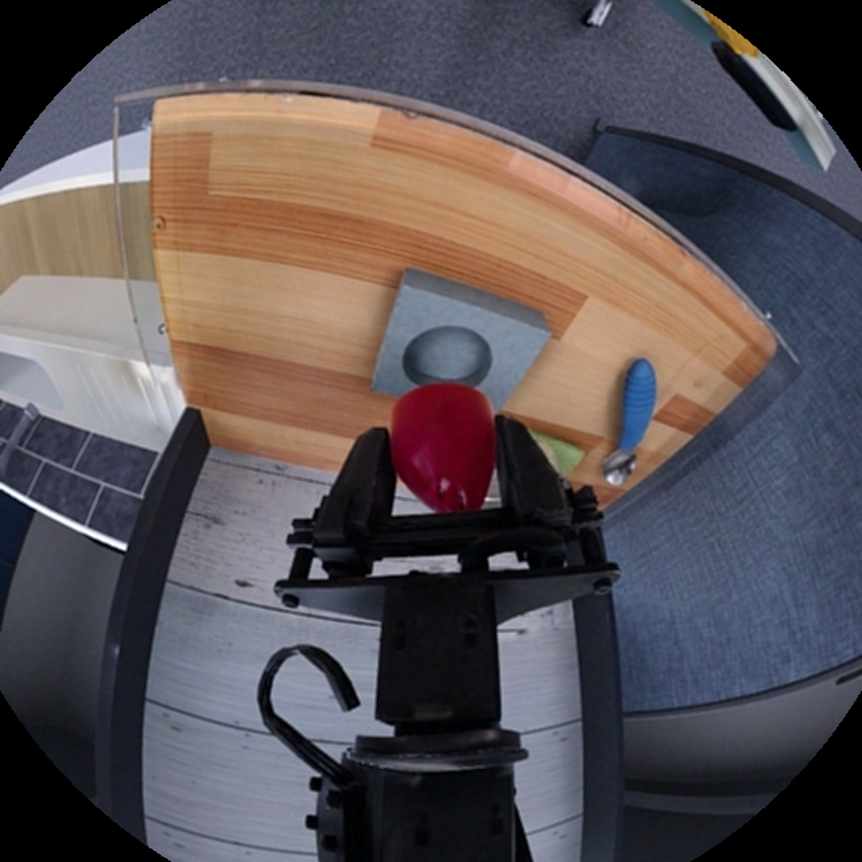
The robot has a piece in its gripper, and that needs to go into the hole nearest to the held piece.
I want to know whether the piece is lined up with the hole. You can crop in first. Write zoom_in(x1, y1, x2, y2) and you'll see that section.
zoom_in(300, 280, 580, 560)
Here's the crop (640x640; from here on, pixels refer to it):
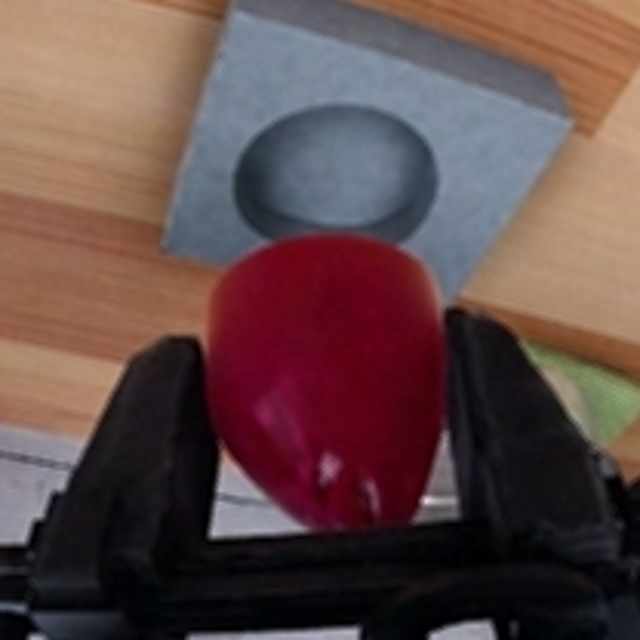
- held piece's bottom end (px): (323, 313)
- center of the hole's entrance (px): (336, 189)
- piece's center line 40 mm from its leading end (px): (332, 520)
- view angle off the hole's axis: 39.6 deg
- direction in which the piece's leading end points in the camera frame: [-0.02, -0.80, 0.59]
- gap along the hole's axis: 0.0342 m
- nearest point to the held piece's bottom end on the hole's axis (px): (341, 311)
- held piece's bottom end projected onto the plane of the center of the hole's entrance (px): (320, 191)
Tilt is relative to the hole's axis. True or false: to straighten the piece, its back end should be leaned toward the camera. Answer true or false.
true
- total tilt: 3.0 deg
